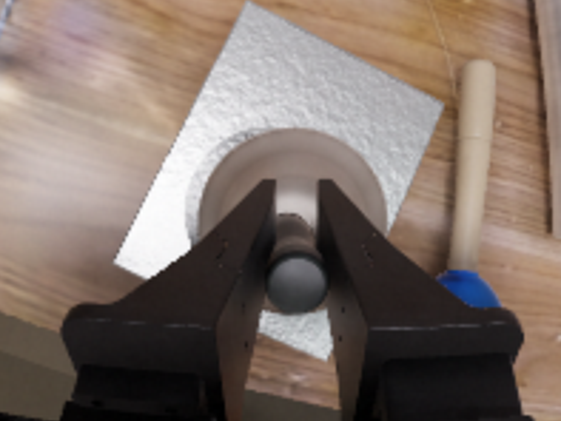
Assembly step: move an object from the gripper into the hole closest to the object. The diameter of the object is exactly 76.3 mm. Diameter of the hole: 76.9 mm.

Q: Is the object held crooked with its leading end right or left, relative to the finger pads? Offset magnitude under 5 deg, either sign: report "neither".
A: neither

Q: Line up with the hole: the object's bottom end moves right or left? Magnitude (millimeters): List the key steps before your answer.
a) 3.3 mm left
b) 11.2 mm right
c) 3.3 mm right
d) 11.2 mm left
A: Leading end at (292, 222), hole at (270, 211)
Gap along the axis ≈ 32.6 mm
Pushed straight in, it lands at (277, 218)
Its miss has a component of 7.4 px right
Scale that way ≈ 2.21 px/mm
Offset = 7.4 / 2.21 = 3.3 mm
Final answer: a

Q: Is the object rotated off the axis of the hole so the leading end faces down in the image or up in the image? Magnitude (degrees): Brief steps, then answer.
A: Leading end at (292, 222)
50 mm back along its center line: (293, 237)
If it were straight, that would be at (324, 230)
The difference has a component of 6.9 px down in the image
At about 3.05 px/mm, that's 6.9 / 3.05 = 2.3 mm
Its rear end leans asin(2.3 / 50) = 3° that way, so its leading end points up in the image
Final answer: Up, 3 deg

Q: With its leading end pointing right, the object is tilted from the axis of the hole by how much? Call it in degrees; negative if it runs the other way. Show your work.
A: Leading end at (292, 222)
50 mm back along its center line: (293, 237)
If it were straight, that would be at (324, 230)
The difference has a component of 30.1 px left
At about 3.01 px/mm, that's 30.1 / 3.01 = 10.0 mm
Its rear end leans asin(10.0 / 50) = 12° that way, so its leading end points right
Final answer: 12

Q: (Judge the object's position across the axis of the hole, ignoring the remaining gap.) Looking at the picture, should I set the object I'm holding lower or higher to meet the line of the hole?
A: higher

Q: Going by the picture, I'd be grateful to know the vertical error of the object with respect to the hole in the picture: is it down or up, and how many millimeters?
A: Down, 2.9 mm
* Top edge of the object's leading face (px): (292, 126)
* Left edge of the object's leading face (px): (197, 220)
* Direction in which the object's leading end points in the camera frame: [0.08, 0.15, 0.99]
